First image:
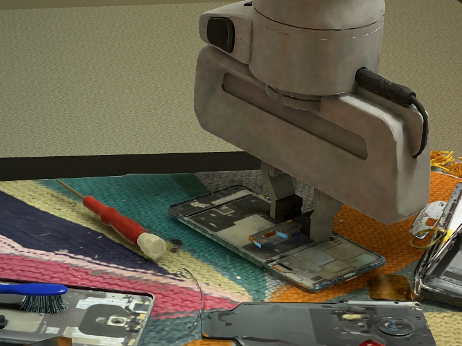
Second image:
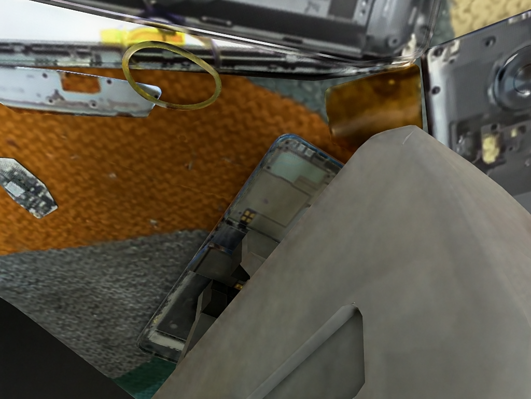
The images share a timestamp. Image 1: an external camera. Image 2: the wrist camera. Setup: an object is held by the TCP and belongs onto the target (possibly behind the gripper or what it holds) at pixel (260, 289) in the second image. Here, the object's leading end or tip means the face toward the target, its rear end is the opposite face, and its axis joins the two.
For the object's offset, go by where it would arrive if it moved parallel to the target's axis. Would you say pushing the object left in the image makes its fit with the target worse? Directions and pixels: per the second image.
Yes

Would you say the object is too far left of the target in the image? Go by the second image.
Yes

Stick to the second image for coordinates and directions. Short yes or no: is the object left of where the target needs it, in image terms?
Yes

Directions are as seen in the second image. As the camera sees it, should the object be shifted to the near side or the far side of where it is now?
the far side

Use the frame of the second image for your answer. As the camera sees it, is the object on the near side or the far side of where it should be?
the near side

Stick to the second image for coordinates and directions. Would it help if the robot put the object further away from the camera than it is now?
Yes
